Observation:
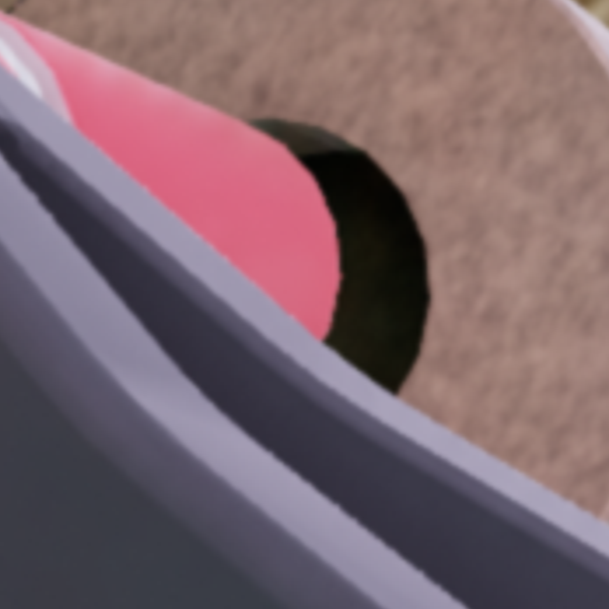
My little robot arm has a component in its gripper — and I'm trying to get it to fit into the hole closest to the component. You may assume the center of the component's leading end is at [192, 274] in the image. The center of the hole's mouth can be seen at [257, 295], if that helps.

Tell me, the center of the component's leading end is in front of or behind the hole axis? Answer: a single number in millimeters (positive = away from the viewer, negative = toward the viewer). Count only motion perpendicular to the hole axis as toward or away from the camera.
-3.7

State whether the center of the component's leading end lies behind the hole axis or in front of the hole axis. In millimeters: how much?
In front, 3.7 mm
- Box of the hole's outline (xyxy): [93, 120, 428, 472]
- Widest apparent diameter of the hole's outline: 355 px
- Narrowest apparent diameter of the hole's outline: 331 px
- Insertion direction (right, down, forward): [0.40, 0.12, 0.91]
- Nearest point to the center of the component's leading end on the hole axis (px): [139, 258]
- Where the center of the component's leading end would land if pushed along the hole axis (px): [306, 309]
